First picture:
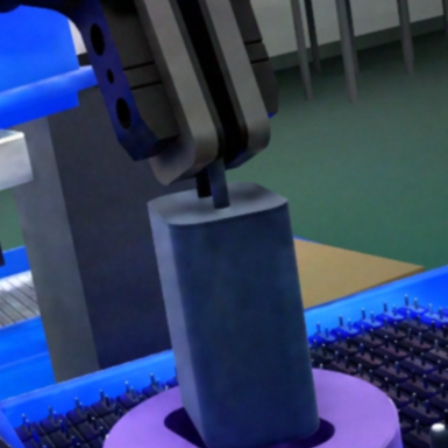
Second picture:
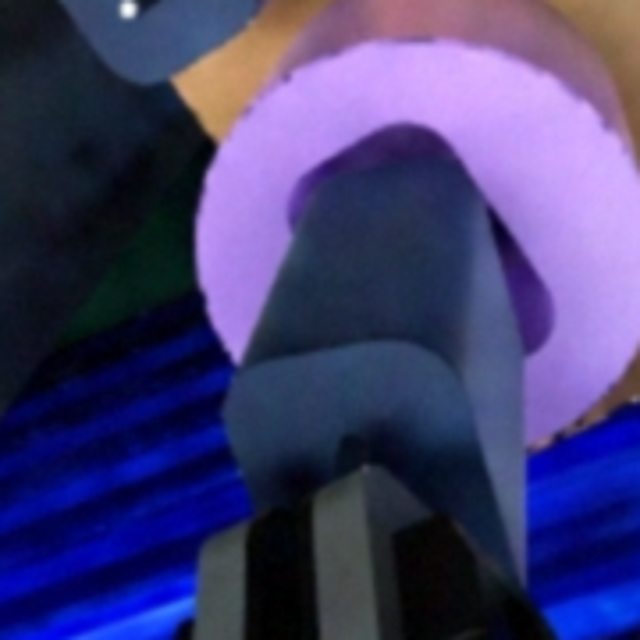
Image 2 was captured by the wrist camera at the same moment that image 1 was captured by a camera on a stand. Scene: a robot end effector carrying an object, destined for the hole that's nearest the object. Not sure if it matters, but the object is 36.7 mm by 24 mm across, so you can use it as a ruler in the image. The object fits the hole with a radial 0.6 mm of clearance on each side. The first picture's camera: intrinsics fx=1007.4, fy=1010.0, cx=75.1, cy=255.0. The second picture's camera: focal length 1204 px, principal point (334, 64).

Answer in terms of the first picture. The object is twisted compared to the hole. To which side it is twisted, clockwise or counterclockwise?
Clockwise

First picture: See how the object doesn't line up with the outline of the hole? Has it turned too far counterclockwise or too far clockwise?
clockwise

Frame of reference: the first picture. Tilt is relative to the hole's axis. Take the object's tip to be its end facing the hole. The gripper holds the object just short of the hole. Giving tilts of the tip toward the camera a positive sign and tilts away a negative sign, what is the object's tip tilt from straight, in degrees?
+2°

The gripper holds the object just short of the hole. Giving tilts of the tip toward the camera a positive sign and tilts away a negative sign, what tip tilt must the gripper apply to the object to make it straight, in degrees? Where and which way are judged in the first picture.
-2°

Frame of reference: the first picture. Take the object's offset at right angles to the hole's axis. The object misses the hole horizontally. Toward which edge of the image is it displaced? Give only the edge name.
right

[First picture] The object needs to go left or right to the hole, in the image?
Left

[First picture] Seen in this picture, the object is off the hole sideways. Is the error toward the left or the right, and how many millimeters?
Toward the right, 0.8 mm

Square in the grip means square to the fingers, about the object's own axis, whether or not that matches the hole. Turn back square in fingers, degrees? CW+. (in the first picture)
-16°

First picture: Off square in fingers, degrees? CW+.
+16°

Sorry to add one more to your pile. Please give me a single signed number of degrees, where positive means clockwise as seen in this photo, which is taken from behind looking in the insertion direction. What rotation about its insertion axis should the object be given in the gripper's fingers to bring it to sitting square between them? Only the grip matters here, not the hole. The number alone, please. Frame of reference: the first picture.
-16

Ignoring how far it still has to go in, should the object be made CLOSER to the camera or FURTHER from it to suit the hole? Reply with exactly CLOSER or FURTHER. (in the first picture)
CLOSER

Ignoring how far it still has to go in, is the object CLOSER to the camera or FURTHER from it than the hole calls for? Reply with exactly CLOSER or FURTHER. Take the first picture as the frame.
FURTHER

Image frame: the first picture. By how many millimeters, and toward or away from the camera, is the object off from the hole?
2.6 mm away from the camera.
